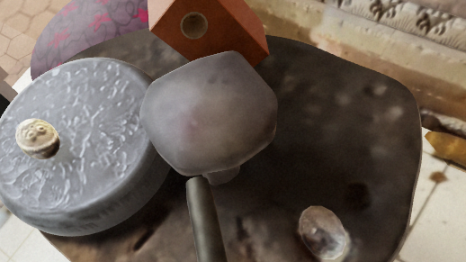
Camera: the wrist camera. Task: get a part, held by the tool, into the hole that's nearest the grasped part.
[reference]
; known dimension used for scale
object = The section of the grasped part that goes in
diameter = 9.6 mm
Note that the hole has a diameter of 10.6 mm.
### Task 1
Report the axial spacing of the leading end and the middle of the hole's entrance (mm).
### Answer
76.7
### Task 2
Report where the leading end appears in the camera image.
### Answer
(197, 182)
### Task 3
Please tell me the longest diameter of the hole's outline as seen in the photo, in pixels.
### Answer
24
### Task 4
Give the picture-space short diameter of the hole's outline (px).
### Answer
23
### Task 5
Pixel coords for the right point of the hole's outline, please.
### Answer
(206, 24)
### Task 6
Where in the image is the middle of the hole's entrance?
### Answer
(194, 26)
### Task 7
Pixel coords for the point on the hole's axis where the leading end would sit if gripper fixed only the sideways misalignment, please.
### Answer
(213, 180)
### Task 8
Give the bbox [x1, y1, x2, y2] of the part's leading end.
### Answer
[185, 176, 208, 188]
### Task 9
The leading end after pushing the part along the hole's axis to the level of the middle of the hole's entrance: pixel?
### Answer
(180, 28)
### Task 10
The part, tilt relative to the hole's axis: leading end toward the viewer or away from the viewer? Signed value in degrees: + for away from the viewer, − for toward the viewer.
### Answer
+3
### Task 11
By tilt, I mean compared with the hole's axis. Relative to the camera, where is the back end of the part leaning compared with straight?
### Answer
Toward the camera
